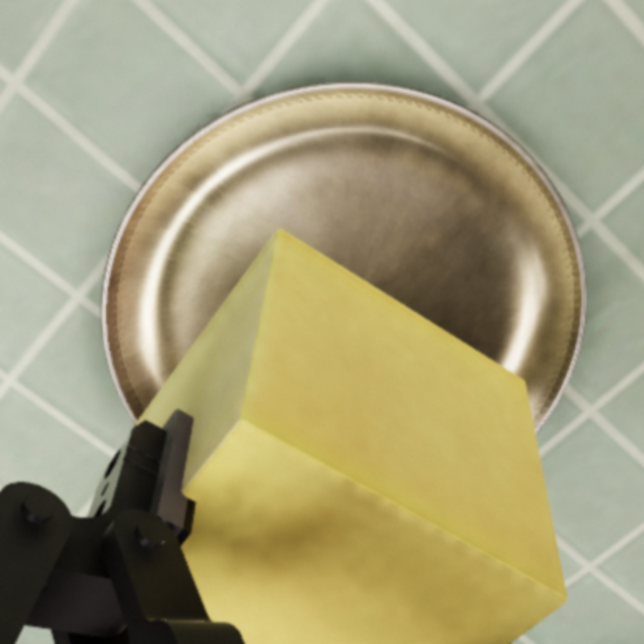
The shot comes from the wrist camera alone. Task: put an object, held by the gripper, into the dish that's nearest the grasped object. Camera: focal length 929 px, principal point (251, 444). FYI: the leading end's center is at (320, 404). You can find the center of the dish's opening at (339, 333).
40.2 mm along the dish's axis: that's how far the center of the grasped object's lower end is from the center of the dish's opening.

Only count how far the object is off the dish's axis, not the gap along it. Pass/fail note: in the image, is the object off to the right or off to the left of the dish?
Off to the left
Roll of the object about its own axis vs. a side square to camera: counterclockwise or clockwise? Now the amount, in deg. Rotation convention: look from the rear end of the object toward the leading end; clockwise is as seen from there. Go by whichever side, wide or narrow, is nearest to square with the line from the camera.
Clockwise, 31°
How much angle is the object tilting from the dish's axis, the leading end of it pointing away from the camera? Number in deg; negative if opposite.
-7
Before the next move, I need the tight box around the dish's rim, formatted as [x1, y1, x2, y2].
[110, 92, 576, 517]
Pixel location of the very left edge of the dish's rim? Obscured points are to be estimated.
(112, 353)
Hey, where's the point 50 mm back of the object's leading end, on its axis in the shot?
(307, 547)
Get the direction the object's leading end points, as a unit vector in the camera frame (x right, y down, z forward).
[0.11, -0.64, 0.76]
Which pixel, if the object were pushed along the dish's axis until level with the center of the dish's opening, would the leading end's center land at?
(316, 334)
